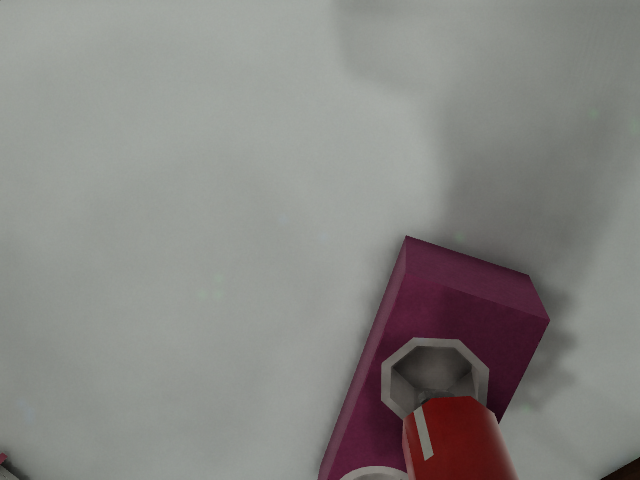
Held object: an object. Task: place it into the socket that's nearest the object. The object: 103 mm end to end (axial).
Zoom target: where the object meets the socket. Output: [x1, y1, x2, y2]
[330, 280, 530, 480]
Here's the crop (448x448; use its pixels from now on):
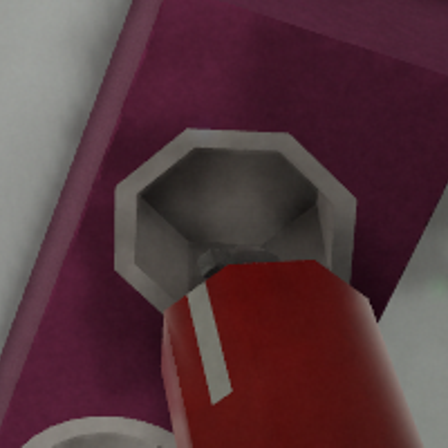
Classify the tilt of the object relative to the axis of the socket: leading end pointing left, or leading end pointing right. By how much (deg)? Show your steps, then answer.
Leading end at (243, 265)
30 mm back along its center line: (283, 406)
If it were straight, that would be at (252, 375)
The difference has a component of 29.1 px right
At about 6.44 px/mm, that's 29.1 / 6.44 = 4.5 mm
Its rear end leans asin(4.5 / 30) = 9° that way, so its leading end points left
Final answer: left, 9°
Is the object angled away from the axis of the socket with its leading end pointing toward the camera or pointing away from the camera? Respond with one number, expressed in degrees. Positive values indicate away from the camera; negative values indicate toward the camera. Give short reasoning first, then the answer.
Leading end at (243, 265)
30 mm back along its center line: (283, 406)
If it were straight, that would be at (252, 375)
The difference has a component of 36.6 px away from the camera
At about 5.23 px/mm, that's 36.6 / 5.23 = 7.0 mm
Its rear end leans asin(7.0 / 30) = 13° that way, so its leading end points toward the camera
Final answer: -13
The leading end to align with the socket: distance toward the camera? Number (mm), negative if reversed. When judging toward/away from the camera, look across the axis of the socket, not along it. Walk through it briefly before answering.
Leading end at (243, 265), socket at (232, 235)
Gap along the axis ≈ 2.2 mm
Pushed straight in, it lands at (243, 258)
Its miss has a component of 23.5 px away from the camera
Scale that way ≈ 4.82 px/mm
Offset = 23.5 / 4.82 = 4.9 mm
Final answer: 4.9
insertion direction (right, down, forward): [0.14, -0.33, 0.93]
